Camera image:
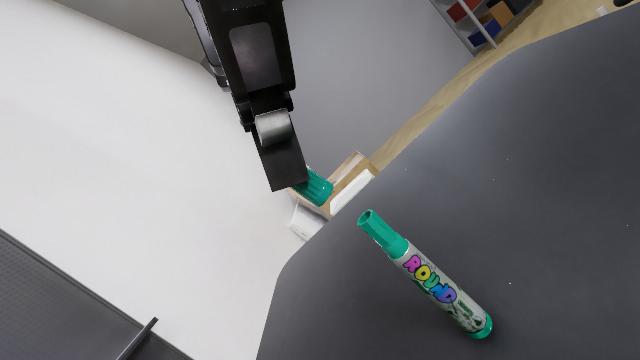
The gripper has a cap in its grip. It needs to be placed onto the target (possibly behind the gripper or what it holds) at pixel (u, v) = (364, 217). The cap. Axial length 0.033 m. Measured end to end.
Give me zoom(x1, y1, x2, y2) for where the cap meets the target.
zoom(280, 150, 380, 250)
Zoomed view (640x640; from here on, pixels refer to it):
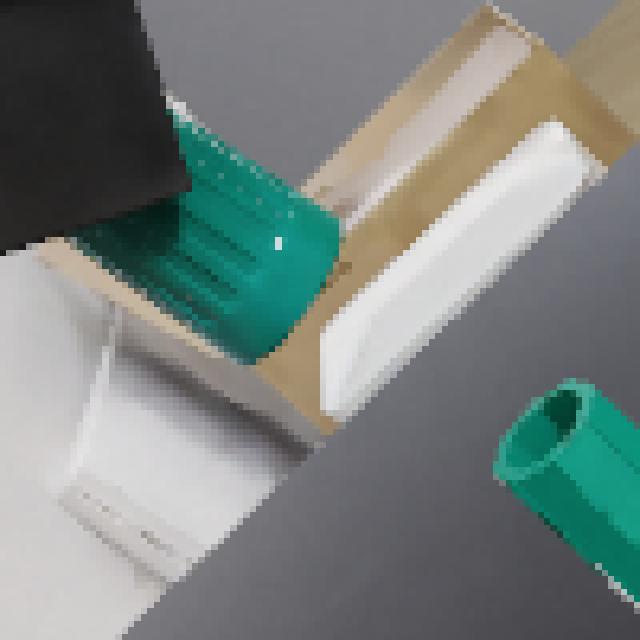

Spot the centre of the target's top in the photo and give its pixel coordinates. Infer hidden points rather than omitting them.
[542, 430]

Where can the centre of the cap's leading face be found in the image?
[290, 291]

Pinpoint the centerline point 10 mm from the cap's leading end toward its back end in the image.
[207, 234]

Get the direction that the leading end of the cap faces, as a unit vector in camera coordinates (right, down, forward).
[0.80, 0.56, 0.22]

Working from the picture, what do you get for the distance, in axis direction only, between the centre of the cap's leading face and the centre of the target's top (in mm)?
26.0

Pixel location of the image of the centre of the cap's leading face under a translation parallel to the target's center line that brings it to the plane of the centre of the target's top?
[476, 465]

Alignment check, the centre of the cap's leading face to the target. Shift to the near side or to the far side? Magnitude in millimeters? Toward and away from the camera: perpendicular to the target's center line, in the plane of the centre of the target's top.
5.8 mm to the near side

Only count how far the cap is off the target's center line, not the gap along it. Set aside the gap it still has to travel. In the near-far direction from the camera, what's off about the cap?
It's too far from the camera.

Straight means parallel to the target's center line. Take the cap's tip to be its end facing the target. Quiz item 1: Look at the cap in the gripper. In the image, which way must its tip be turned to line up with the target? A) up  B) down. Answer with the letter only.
B

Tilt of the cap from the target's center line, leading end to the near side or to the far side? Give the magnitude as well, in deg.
3 degrees to the far side

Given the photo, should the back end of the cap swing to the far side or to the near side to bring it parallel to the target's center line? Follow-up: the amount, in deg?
3 degrees to the far side

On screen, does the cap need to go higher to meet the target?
Yes

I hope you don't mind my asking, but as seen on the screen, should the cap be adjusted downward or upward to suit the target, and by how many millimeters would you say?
Upward, 6.8 mm
